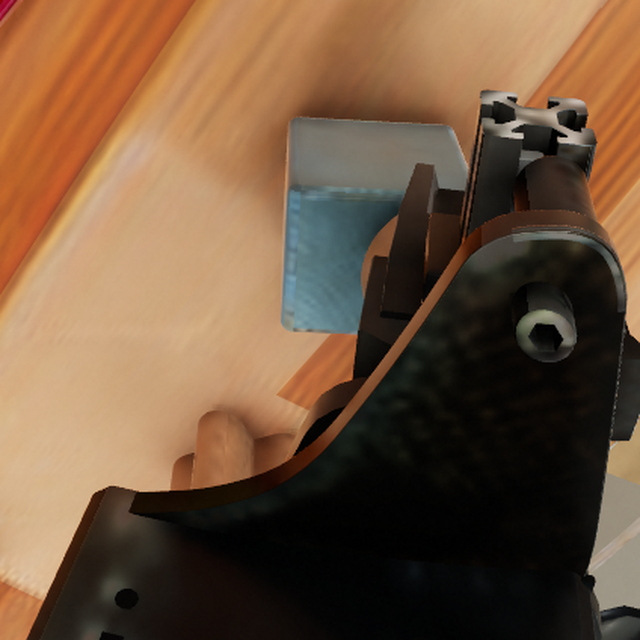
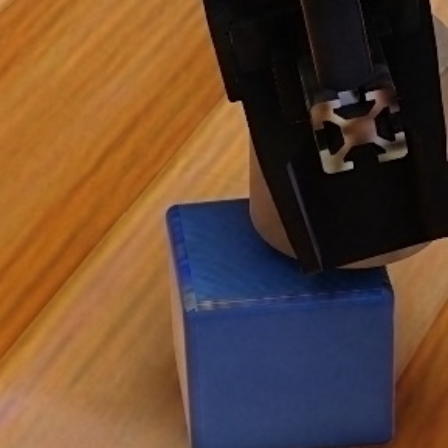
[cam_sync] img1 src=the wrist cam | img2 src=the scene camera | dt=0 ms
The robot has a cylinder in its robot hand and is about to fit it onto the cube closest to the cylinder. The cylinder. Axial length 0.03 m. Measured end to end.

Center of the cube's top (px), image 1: [379, 270]
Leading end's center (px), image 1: [451, 269]
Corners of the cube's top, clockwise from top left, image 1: [288, 189], [482, 195], [460, 339], [281, 336]
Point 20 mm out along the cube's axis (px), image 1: [390, 345]
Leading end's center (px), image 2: [347, 212]
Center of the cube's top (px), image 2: [275, 244]
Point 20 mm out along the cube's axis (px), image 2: [271, 131]
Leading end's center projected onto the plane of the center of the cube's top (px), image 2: [347, 228]
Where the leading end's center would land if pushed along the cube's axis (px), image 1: [448, 259]
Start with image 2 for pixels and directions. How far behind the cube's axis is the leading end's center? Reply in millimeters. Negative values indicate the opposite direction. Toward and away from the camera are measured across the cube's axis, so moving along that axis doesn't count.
3.9
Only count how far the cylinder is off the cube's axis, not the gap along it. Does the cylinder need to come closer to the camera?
Yes.
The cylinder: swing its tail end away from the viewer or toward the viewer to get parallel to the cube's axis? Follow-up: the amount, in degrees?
Away, 1 deg
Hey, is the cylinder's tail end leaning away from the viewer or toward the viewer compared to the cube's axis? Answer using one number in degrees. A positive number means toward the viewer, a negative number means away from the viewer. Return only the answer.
1
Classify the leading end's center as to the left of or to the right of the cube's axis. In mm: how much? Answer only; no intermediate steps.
Right, 10.7 mm
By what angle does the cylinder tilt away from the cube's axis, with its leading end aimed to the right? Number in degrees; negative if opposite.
-2
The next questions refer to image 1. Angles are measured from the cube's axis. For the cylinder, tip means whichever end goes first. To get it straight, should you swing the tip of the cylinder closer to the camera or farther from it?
farther
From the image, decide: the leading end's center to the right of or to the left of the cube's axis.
Right
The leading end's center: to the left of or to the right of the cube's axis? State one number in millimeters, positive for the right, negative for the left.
11.4
